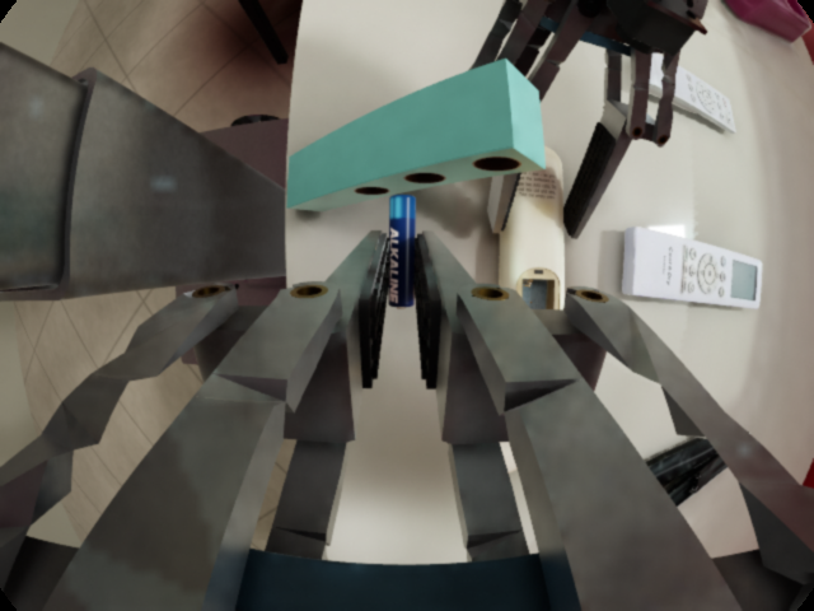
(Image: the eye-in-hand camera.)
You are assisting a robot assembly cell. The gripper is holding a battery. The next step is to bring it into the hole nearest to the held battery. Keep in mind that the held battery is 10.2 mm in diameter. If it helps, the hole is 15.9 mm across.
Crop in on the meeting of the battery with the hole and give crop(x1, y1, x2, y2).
crop(330, 170, 470, 310)
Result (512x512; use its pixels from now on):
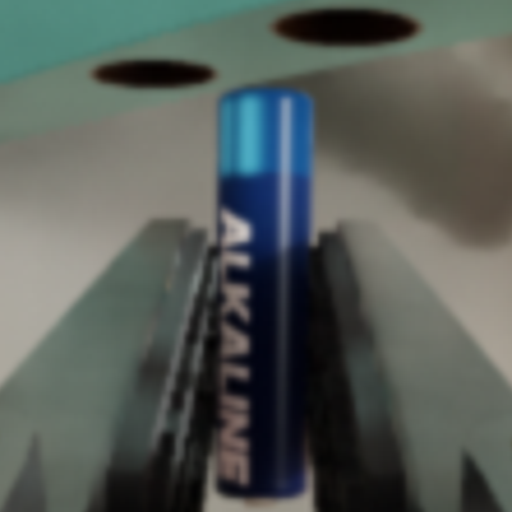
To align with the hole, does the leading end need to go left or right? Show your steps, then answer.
Leading end at (266,95), hole at (346,28)
Gap along the axis ≈ 8.4 mm
Pushed straight in, it lands at (266,20)
Its miss has a component of 79.7 px left
Scale that way ≈ 9.07 px/mm
Offset = 79.7 / 9.07 = 8.8 mm
So: right
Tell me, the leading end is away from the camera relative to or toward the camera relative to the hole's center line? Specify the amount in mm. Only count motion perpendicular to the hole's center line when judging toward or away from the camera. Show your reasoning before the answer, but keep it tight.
Leading end at (266,95), hole at (346,28)
Gap along the axis ≈ 8.4 mm
Pushed straight in, it lands at (266,20)
Its miss has a component of 7.3 px toward the camera
Scale that way ≈ 2.36 px/mm
Offset = 7.3 / 2.36 = 3.1 mm
So: 3.1 mm toward
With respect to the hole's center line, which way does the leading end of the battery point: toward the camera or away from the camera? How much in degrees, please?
1° toward
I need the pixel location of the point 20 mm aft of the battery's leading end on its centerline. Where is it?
(263,278)
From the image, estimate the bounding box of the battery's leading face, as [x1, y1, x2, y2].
[218, 85, 313, 103]
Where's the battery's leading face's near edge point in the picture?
(264,85)
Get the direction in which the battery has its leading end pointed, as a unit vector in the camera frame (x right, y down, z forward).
[0.01, -0.99, -0.12]
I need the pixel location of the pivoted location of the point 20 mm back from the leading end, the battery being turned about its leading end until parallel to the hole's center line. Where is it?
(264,278)
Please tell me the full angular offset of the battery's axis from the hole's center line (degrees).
1
